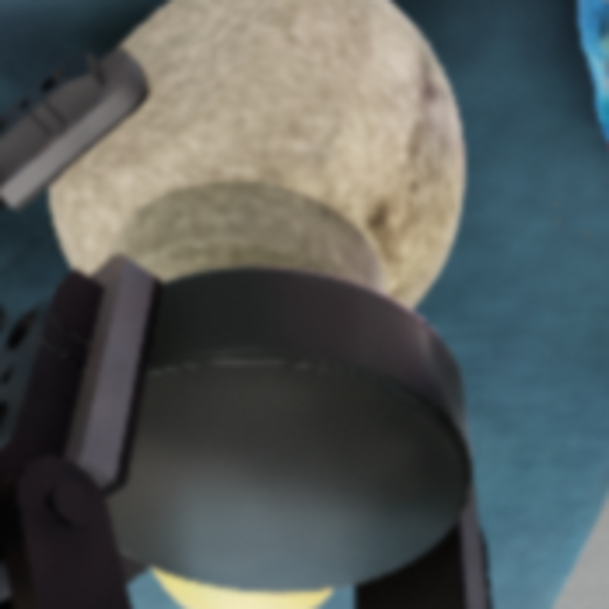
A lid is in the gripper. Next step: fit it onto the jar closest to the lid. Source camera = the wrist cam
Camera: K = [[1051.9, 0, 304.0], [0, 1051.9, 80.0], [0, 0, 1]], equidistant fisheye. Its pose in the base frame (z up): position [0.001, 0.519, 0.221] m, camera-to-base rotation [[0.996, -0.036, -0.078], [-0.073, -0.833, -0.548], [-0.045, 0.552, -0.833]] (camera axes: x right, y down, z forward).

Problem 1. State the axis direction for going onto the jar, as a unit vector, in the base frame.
[0.00, 0.00, -1.00]
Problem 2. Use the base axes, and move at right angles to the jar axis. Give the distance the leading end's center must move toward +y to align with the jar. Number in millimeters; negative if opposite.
-14.8
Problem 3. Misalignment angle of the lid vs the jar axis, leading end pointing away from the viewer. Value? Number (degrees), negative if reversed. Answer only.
1
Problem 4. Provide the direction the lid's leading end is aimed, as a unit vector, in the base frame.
[-0.02, -0.02, -1.00]
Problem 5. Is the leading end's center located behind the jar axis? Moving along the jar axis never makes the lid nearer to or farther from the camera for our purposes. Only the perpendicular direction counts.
no
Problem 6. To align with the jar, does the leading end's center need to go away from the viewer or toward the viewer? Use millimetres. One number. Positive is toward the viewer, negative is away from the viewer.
-16.2
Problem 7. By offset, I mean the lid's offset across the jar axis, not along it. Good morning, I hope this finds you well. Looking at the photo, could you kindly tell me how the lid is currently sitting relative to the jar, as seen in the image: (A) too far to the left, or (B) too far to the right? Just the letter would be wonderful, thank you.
B
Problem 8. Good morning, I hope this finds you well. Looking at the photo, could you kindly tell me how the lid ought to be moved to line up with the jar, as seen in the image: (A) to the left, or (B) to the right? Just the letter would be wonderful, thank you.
A
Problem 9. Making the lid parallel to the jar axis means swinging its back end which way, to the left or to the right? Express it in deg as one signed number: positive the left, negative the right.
1
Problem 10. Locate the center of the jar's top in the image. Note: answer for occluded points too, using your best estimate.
[236, 351]
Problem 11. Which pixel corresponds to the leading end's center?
[269, 403]
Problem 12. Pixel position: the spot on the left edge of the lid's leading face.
[77, 382]
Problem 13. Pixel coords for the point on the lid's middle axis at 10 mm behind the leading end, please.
[266, 453]
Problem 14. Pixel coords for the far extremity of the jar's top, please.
[228, 440]
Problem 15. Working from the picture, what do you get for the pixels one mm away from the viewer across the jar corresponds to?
3.6
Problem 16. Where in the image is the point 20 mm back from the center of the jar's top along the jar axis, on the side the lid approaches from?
[225, 437]
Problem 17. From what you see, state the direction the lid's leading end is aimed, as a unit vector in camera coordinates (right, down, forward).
[0.03, -0.53, 0.85]
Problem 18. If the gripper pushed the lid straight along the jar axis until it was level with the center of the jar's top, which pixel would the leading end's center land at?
[279, 294]
